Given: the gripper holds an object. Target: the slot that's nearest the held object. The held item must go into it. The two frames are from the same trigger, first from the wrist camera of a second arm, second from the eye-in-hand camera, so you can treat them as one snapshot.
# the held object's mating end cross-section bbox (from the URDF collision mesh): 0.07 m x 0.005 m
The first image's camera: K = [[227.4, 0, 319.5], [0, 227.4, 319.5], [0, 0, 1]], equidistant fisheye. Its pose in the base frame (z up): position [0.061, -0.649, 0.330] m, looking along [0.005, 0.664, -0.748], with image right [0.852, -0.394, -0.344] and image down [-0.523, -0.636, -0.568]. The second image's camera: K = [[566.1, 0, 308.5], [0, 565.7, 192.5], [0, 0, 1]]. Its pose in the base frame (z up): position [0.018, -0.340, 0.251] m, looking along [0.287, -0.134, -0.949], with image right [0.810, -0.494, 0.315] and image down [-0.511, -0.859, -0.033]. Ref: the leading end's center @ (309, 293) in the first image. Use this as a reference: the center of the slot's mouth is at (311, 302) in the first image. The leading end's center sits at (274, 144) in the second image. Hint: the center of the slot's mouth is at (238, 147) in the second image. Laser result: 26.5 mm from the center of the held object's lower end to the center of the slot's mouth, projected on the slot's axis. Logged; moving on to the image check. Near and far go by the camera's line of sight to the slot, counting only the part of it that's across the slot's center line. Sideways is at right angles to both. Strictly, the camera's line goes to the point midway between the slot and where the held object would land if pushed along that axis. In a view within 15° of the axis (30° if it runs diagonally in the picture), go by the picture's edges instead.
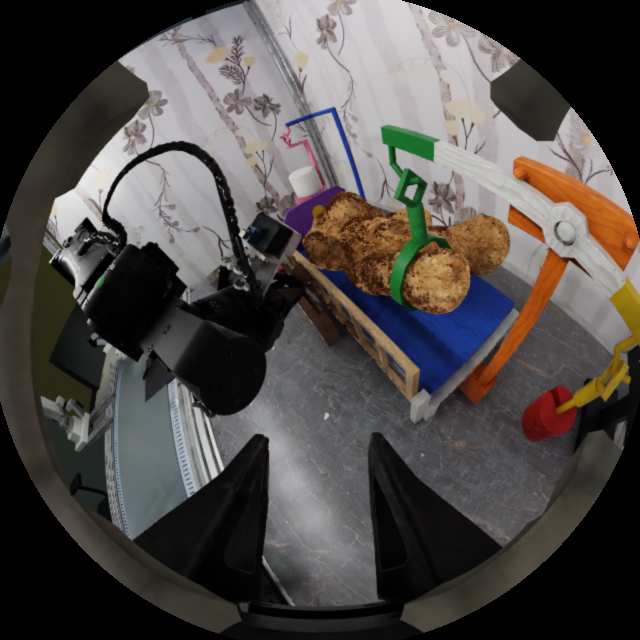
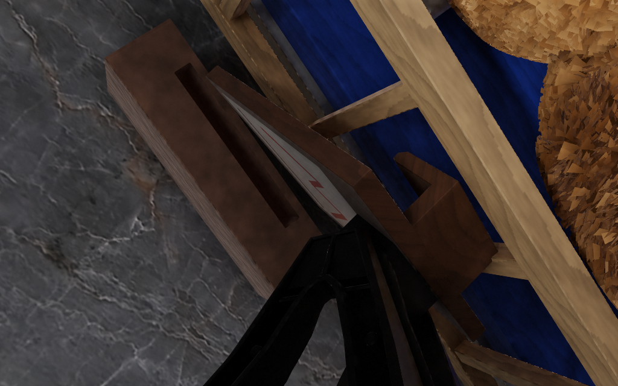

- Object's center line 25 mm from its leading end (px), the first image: (306, 288)
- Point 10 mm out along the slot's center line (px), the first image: (309, 298)
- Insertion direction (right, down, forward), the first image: [0.34, 0.57, 0.75]
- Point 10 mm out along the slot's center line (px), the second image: (244, 144)
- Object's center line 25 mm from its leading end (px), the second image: (309, 172)
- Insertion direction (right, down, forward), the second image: [-0.31, 0.03, 0.95]
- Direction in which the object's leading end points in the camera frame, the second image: [-0.48, -0.41, 0.78]
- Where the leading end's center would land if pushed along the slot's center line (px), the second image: (256, 152)
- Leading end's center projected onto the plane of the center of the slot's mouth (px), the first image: (314, 302)

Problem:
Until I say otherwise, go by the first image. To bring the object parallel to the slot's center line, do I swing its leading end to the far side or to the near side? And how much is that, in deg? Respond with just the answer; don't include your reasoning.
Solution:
29 degrees to the near side

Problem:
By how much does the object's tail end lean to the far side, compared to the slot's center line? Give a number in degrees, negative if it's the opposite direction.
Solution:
-29

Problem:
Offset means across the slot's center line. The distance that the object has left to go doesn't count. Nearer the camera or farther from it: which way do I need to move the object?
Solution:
Farther from it.

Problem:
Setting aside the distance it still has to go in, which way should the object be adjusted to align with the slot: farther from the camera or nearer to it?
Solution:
Farther

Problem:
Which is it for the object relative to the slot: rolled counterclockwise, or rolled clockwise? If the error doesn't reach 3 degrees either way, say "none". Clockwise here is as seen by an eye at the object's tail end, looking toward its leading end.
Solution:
Counterclockwise

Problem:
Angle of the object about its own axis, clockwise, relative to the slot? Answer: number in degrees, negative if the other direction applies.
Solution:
-11

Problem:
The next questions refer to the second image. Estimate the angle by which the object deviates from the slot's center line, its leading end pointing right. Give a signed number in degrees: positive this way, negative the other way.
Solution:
-12

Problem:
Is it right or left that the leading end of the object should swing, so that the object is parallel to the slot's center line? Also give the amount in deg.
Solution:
12 degrees right
